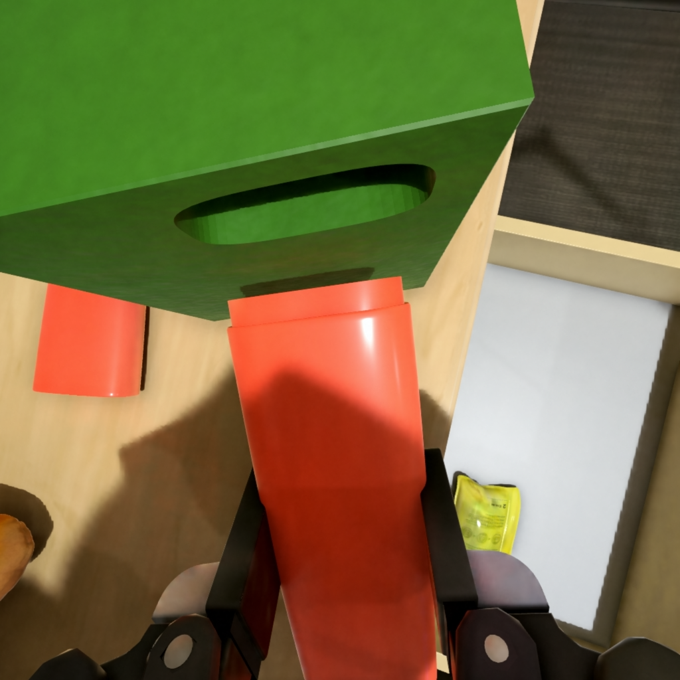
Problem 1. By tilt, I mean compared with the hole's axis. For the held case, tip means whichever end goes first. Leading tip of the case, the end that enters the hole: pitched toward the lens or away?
Toward the lens

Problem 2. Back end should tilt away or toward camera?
toward

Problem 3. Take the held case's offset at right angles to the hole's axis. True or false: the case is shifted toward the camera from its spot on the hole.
False

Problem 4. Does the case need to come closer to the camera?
Yes.

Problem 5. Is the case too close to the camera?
No.
